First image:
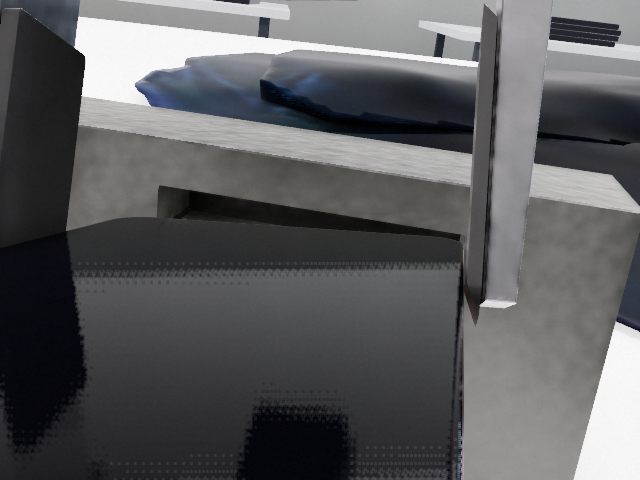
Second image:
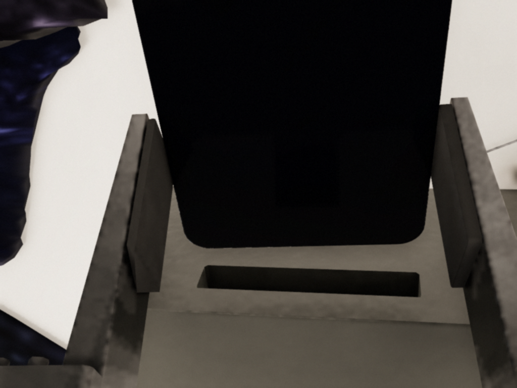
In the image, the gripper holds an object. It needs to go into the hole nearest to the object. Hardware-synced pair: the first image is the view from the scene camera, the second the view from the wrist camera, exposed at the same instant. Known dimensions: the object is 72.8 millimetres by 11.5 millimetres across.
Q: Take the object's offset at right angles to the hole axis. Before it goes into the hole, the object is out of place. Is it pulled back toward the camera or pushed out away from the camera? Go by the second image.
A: Pulled back
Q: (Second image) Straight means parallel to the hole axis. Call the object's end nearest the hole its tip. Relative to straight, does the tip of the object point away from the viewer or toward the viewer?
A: away
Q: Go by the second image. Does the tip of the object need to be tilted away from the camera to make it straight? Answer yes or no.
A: no
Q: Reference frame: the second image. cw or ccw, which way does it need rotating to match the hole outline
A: cw
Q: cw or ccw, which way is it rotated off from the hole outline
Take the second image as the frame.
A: ccw
